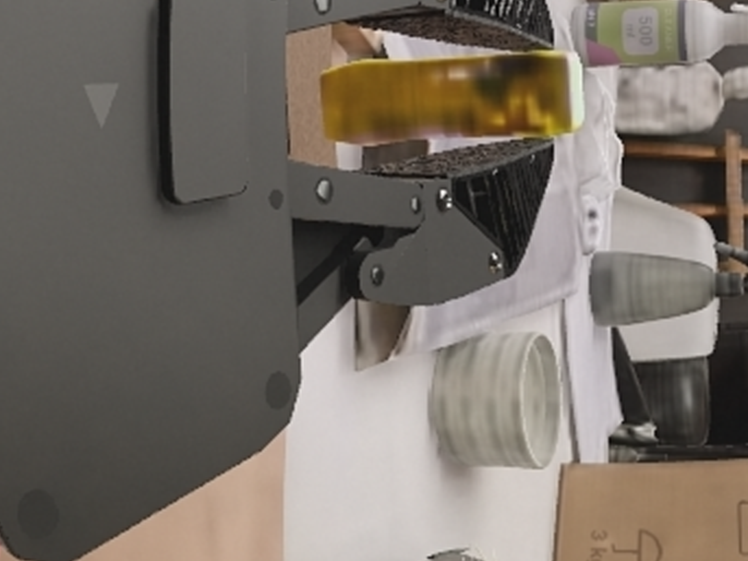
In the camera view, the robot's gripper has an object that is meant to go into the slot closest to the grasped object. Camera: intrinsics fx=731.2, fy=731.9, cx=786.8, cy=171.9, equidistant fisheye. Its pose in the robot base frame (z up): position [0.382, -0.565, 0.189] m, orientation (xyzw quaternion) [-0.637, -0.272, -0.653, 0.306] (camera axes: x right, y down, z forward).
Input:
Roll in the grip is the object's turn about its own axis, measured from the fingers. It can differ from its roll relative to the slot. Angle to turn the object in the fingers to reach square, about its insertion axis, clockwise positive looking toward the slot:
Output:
+5°
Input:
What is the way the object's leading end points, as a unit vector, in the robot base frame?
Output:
[0.10, 0.16, -0.98]
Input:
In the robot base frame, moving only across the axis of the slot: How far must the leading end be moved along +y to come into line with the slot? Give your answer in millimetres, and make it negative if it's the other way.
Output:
-2
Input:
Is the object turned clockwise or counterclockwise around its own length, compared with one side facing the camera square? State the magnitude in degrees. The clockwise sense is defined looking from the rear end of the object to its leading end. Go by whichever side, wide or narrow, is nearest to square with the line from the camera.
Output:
Counterclockwise, 4°
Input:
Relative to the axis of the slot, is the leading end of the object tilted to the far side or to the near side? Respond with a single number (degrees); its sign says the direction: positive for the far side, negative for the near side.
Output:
+11
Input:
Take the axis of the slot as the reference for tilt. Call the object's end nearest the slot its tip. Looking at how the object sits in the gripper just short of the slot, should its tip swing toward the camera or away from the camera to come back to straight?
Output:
Its tip should swing 11° toward the camera.
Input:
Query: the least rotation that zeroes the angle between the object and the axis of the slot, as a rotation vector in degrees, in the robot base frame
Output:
[-9, 6, 0]
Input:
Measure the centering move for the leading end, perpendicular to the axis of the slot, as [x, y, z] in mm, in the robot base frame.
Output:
[-0.4, -1.7, 0.0]
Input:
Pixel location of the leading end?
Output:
x=328, y=105
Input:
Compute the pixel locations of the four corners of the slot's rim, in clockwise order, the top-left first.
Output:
x=262, y=64, x=286, y=65, x=291, y=156, x=267, y=160
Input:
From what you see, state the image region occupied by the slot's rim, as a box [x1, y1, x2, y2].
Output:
[262, 64, 291, 160]
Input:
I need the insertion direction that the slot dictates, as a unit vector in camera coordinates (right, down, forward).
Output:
[-1.00, 0.04, -0.04]
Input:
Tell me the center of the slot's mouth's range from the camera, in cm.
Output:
26.3 cm
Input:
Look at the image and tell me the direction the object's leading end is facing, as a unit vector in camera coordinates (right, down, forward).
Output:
[-0.99, 0.00, 0.14]
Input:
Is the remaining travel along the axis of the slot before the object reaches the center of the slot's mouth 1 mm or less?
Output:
No
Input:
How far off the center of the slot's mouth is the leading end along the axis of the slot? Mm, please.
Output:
21 mm
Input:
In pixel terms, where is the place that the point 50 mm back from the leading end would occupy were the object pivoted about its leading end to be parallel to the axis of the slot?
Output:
x=462, y=95
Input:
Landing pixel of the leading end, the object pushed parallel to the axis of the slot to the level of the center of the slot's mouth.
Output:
x=278, y=109
